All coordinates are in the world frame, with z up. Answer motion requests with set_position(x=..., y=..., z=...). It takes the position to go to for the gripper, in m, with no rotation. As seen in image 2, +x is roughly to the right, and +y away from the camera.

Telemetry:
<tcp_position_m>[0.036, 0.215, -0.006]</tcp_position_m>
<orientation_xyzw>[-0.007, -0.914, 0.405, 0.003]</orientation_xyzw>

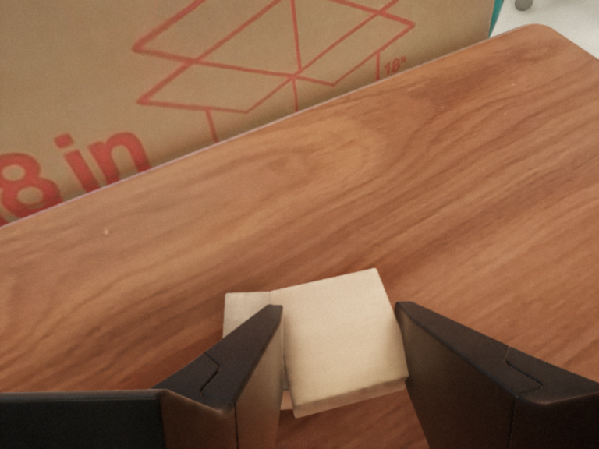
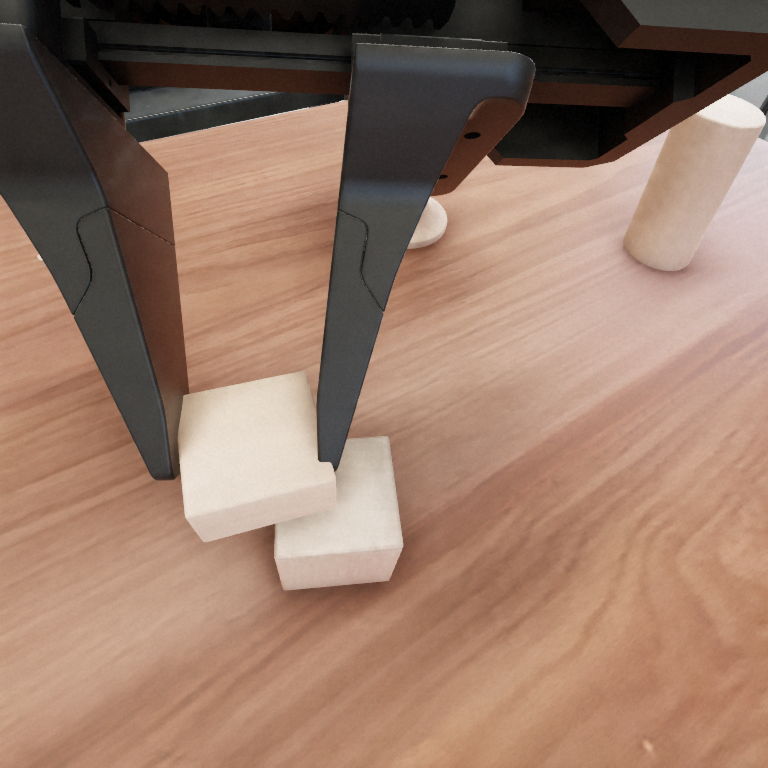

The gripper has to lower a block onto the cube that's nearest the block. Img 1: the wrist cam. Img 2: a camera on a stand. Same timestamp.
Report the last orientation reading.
[-0.007, -0.914, 0.405, 0.003]
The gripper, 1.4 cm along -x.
set_position(x=0.022, y=0.215, z=-0.006)
